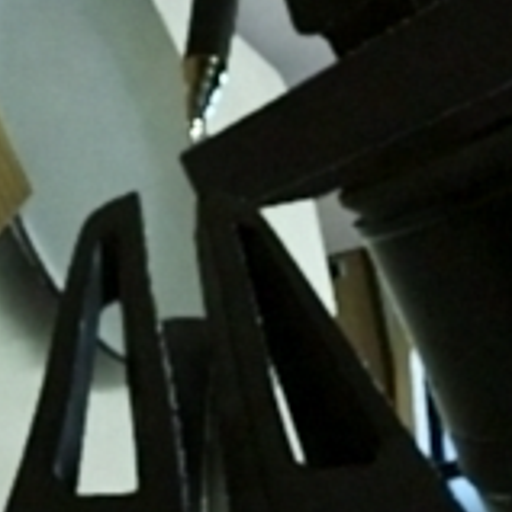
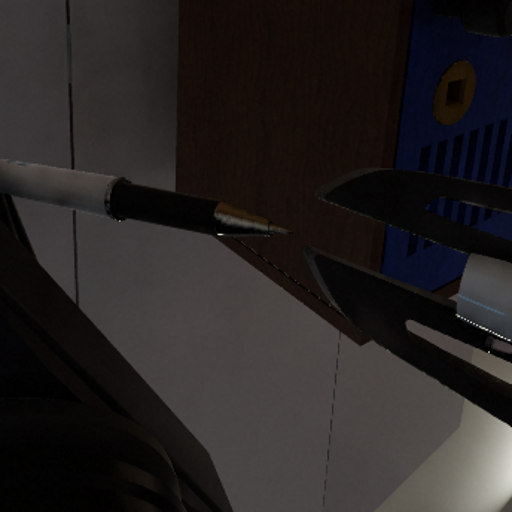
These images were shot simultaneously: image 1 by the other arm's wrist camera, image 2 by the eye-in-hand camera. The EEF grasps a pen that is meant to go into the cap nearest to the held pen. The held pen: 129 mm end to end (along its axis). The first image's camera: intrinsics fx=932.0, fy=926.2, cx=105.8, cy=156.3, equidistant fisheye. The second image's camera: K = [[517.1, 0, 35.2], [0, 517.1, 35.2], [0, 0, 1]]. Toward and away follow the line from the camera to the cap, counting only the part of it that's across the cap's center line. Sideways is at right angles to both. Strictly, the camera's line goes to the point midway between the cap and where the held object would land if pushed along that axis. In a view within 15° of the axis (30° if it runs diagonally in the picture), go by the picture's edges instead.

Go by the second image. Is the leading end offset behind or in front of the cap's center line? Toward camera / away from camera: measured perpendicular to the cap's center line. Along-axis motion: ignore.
Behind
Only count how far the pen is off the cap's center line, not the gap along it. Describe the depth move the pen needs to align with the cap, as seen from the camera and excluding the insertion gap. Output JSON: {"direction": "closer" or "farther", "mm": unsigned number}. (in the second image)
{"direction": "closer", "mm": 4.1}
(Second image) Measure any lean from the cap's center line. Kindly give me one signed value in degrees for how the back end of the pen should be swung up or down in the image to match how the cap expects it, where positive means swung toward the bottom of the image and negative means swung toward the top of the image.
-11.9°
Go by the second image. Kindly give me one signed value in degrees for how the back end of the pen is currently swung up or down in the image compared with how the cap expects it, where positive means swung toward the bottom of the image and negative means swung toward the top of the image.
+11.9°
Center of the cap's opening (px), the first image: (180, 327)
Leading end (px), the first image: (192, 148)
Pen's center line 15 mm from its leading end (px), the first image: (207, 54)
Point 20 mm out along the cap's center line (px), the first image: (171, 183)
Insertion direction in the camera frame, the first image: [0.03, 0.89, -0.46]
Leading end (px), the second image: (293, 232)
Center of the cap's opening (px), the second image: (467, 284)
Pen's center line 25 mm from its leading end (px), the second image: (165, 207)
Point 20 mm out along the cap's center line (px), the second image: (307, 222)
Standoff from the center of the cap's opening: 23.1 mm
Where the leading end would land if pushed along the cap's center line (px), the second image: (468, 305)
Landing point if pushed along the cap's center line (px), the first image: (204, 317)
